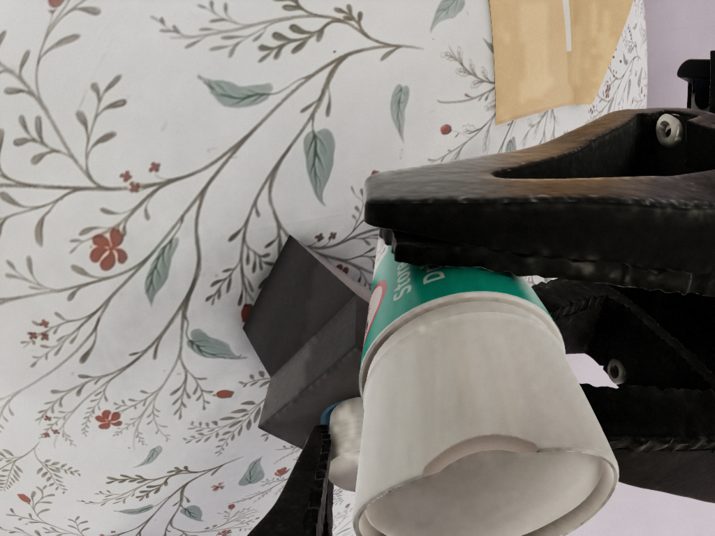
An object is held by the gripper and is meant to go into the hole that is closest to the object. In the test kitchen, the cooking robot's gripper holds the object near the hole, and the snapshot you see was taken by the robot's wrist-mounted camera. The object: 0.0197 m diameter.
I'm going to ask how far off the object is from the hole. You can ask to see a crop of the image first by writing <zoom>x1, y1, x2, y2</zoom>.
<zoom>280, 380, 430, 530</zoom>
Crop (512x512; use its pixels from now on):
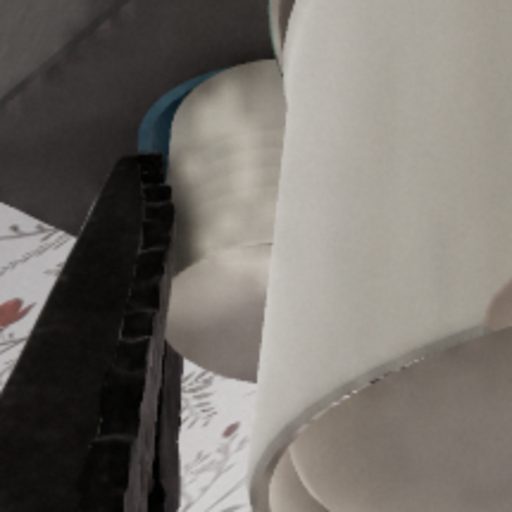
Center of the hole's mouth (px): (277, 151)
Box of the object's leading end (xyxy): [171, 57, 393, 210]
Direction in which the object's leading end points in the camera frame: [0.00, -0.35, 0.94]
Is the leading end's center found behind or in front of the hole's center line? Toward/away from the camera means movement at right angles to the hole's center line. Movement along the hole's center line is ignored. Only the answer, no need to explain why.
In front
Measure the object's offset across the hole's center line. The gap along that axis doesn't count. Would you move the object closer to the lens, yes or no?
No
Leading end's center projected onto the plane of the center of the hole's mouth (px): (282, 122)
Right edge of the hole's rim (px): (404, 149)
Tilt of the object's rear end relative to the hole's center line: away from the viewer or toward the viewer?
Toward
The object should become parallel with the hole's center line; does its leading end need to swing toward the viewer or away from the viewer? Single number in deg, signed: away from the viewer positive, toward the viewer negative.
-8
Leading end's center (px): (282, 138)
